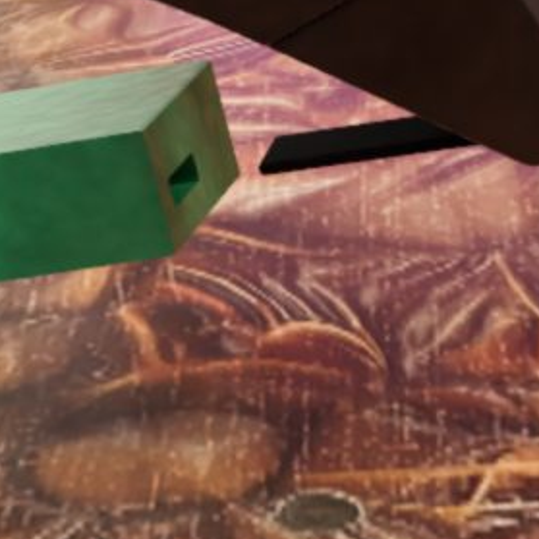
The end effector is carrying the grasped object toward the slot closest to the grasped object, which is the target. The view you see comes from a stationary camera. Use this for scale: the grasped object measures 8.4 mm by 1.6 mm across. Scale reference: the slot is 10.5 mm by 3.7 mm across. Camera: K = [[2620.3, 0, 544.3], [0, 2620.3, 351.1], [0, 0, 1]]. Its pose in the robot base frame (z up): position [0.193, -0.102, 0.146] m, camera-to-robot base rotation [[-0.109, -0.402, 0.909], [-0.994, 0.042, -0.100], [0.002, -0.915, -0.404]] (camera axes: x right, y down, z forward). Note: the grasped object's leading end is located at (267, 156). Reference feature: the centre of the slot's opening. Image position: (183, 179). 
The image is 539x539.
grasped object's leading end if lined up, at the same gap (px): (263, 167)
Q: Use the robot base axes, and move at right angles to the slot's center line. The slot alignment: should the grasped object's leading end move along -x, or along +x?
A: -x
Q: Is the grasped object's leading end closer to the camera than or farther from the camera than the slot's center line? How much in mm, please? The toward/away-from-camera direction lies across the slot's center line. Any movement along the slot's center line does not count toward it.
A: 2 mm farther
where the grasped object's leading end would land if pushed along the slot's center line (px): (188, 168)
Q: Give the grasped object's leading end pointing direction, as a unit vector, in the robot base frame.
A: [0.28, 0.94, -0.21]
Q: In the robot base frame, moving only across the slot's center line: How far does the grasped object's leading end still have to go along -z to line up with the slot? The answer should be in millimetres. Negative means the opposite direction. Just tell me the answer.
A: 0
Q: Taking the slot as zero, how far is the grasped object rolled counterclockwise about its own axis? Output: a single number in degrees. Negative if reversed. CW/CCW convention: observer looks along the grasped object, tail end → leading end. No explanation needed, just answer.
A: 6.5
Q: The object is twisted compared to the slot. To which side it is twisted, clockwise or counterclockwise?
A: Counterclockwise
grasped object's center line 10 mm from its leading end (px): (345, 144)
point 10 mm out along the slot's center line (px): (262, 167)
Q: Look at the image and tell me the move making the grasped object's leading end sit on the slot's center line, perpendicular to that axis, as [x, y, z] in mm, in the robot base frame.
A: [-2.5, 0.6, -0.5]
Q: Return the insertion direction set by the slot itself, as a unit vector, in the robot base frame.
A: [0.25, 0.94, -0.21]
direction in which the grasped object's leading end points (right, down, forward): [-0.96, 0.12, 0.25]
